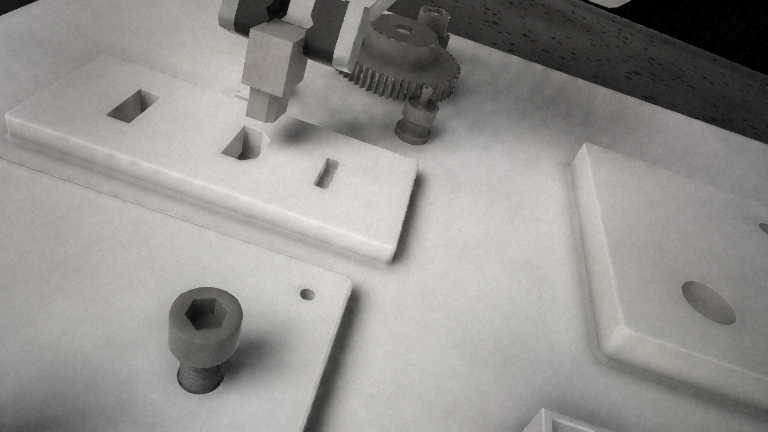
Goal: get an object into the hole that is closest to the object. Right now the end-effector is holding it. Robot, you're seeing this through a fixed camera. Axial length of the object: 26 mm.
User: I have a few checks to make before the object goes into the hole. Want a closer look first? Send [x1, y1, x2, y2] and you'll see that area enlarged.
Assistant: [190, 10, 390, 210]
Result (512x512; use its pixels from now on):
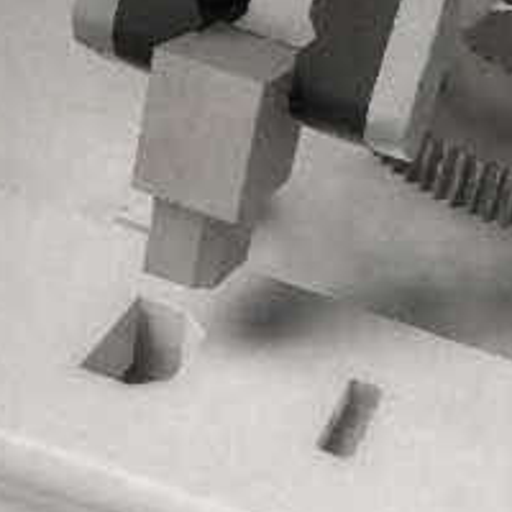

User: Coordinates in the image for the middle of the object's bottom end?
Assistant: x=199, y=262

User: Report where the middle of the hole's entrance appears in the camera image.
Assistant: x=148, y=342

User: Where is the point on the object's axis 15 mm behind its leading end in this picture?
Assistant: x=222, y=143

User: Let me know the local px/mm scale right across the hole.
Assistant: 8.4

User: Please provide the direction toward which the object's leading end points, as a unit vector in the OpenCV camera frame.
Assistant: [-0.28, 0.83, 0.48]

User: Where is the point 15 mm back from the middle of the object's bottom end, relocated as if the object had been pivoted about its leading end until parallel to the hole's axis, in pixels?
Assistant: x=216, y=150

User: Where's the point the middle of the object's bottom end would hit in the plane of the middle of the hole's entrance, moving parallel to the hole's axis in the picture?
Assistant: x=187, y=336

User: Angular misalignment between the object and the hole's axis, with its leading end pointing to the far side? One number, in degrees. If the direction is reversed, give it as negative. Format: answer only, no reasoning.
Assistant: -9

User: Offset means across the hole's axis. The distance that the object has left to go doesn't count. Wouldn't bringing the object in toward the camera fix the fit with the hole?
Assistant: Yes

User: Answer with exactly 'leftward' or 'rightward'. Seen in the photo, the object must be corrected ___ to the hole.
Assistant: leftward

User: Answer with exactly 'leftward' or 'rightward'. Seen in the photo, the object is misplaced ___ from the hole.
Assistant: rightward

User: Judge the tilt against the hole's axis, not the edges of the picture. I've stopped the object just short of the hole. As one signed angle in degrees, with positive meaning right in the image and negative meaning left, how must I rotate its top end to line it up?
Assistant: -2°

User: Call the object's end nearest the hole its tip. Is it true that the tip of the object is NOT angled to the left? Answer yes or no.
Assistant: no
